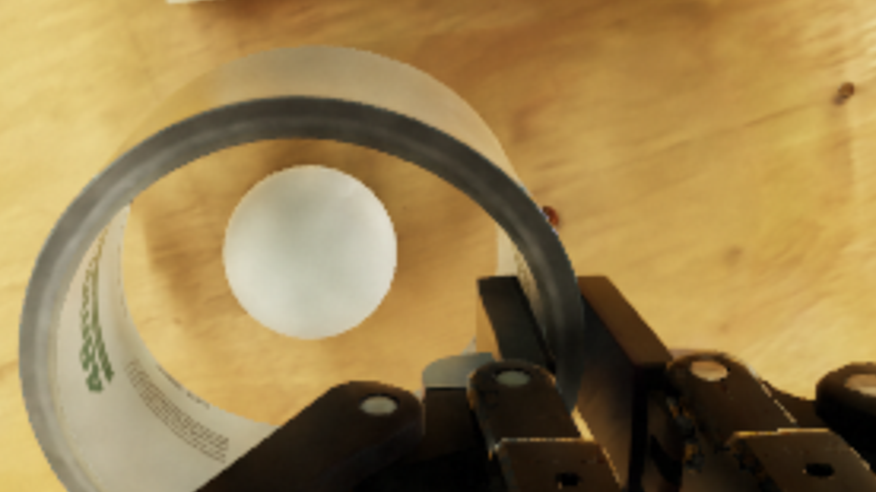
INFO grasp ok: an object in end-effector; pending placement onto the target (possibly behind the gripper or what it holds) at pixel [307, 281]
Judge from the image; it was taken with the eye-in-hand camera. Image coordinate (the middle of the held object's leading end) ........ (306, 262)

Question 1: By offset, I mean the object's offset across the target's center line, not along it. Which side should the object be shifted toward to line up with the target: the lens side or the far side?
the far side

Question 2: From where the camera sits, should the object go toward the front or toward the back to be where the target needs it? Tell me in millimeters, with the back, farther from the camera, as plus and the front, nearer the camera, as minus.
+5 mm

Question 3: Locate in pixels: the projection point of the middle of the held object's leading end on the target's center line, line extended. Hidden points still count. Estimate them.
(306, 285)

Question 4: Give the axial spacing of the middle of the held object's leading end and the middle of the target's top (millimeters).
3 mm

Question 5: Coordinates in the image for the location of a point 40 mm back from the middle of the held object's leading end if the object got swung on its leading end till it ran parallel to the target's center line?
(297, 339)

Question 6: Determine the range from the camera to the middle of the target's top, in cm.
20.3 cm

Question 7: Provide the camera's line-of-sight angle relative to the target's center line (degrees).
20.3°

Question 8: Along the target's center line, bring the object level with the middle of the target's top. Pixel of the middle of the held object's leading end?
(307, 258)

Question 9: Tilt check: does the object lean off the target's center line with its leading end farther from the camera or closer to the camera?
closer

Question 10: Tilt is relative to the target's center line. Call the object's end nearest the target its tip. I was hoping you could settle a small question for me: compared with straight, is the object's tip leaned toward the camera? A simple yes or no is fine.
Yes

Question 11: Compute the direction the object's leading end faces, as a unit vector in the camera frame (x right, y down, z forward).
[0.00, -0.37, 0.93]
